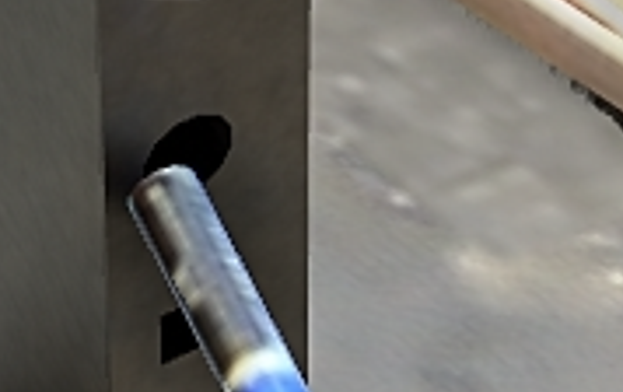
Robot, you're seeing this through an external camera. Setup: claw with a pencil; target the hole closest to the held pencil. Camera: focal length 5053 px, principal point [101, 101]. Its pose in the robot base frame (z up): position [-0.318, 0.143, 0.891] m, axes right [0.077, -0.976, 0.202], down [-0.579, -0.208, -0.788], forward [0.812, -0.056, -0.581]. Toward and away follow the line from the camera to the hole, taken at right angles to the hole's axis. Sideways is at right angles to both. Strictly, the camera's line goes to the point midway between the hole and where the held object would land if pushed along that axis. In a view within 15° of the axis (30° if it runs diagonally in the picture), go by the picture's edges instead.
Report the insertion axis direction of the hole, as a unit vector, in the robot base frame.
[0.79, 0.61, 0.00]
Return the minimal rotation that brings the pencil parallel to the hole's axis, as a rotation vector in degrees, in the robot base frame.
[-8, 11, 5]
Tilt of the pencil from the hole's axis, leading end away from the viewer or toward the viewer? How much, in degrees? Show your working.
If it were straight, the pencil would be seen about 54° from end-on
It's seen about 61° from end-on
Its tail end leans 61 - 54 = 7° away from the viewer, so its leading end points toward the viewer
Answer: toward, 7°
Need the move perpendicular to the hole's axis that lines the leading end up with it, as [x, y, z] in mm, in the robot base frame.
[2.6, -3.4, 2.4]
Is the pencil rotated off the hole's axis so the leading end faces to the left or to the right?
right
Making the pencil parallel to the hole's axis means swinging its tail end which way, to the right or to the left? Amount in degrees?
right, 13°
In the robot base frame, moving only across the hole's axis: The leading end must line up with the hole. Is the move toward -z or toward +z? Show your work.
Move to the right ≈ 4.7 mm, along [0.45, -0.58, 0.68]
Move away from the viewer ≈ 1.1 mm, along [0.41, -0.54, -0.73]
z: 4.7 × 0.68 + 1.1 × -0.73 = 2.4 mm
Answer: +z
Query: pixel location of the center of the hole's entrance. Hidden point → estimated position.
[187, 156]
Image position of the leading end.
[161, 188]
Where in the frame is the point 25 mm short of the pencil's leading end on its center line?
[251, 362]
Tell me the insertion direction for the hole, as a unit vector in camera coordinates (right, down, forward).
[-0.53, -0.59, 0.61]
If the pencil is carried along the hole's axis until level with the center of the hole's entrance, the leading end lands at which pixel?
[153, 180]
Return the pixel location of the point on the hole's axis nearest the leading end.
[196, 165]
